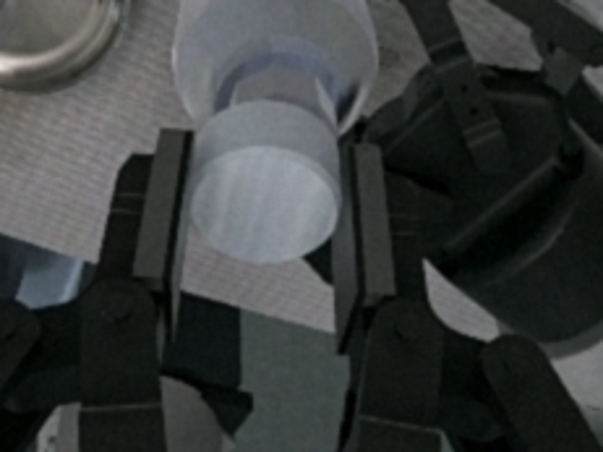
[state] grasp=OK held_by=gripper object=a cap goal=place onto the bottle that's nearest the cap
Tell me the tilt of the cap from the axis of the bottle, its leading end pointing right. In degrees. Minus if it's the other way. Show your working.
Leading end at (265,159)
10 mm back along its center line: (264,191)
If it were straight, that would be at (267,189)
The difference has a component of 3.0 px left
At about 4.9 px/mm, that's 3.0 / 4.9 = 0.6 mm
Its tail end leans asin(0.6 / 10) = 3° that way, so its leading end points right
So: 3

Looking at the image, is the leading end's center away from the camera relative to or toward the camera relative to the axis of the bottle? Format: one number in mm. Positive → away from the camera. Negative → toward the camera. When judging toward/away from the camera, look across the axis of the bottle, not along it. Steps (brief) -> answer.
Leading end at (265,159), bottle at (282,142)
Gap along the axis ≈ 9.6 mm
Pushed straight on, it lands at (264,134)
Its miss has a component of 9.0 px toward the camera
Scale that way ≈ 3.63 px/mm
Offset = 9.0 / 3.63 = 2.5 mm
So: -2.5

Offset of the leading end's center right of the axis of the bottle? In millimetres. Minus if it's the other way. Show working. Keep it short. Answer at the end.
Leading end at (265,159), bottle at (282,142)
Gap along the axis ≈ 9.6 mm
Pushed straight on, it lands at (264,134)
Its miss has a component of 17.3 px left
Scale that way ≈ 4.43 px/mm
Offset = 17.3 / 4.43 = 3.9 mm
So: -3.9

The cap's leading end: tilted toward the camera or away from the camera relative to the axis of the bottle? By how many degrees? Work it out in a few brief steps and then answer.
Leading end at (265,159)
10 mm back along its center line: (264,191)
If it were straight, that would be at (267,189)
The difference has a component of 1.7 px away from the camera
At about 3.81 px/mm, that's 1.7 / 3.81 = 0.4 mm
Its tail end leans asin(0.4 / 10) = 2° that way, so its leading end points toward the camera
So: 2° toward
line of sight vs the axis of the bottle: 35°
